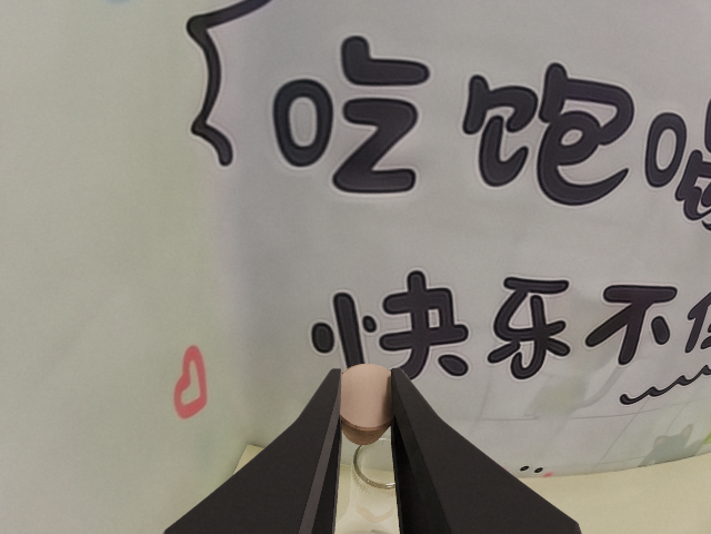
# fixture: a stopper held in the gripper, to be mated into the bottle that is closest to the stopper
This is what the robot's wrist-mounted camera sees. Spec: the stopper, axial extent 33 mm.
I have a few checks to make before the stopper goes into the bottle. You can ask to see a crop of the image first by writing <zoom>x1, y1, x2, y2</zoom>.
<zoom>240, 270, 470, 500</zoom>
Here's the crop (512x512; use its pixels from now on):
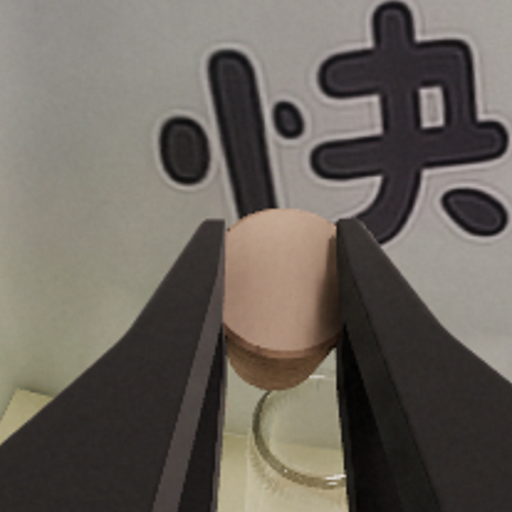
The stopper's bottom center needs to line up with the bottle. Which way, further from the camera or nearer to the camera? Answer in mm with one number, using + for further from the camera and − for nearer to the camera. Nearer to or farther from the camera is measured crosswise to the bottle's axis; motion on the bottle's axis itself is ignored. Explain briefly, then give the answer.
Bottom at [274, 346], bottle at [325, 422]
Gap along the axis ≈ 18.8 mm
Pushed straight in, it lands at [269, 401]
Its miss has a component of 14.1 px further from the camera
Scale that way ≈ 4.32 px/mm
Offset = 14.1 / 4.32 = 3.3 mm
So: -3.3
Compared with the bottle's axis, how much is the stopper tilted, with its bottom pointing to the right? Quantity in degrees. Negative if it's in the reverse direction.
-3
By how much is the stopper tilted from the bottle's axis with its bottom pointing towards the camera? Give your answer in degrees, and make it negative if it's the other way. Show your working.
Bottom at [274, 346]
30 mm back along its center line: [284, 287]
If it were straight, that would be at [283, 230]
The difference has a component of 48.5 px nearer to the camera
At about 5.06 px/mm, that's 48.5 / 5.06 = 9.6 mm
Its back end leans asin(9.6 / 30) = 19° that way, so its bottom points further from the camera
So: -19
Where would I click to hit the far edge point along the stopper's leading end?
[281, 303]
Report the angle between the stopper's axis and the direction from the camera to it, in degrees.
17°
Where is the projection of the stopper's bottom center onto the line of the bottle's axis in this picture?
[336, 369]
